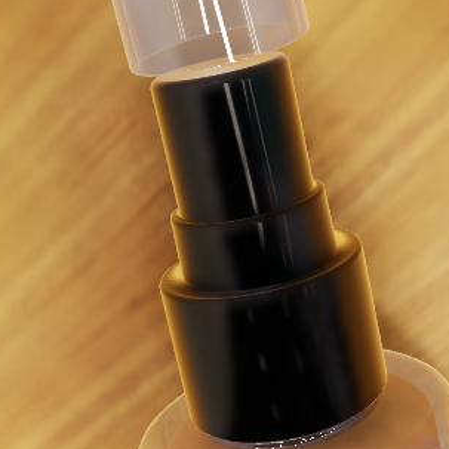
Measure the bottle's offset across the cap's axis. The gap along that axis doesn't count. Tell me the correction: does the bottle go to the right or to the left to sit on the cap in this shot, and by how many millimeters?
To the right, 0.7 millimeters

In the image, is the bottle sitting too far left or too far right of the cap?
Left

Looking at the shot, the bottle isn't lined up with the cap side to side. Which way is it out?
Left

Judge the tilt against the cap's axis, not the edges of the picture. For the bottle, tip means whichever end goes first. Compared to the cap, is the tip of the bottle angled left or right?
Right.

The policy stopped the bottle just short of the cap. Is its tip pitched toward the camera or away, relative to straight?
Its tip is pitched away from the camera.

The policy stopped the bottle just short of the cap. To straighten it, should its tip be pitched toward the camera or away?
Its tip should be pitched toward the camera.

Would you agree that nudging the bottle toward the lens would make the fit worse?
Yes
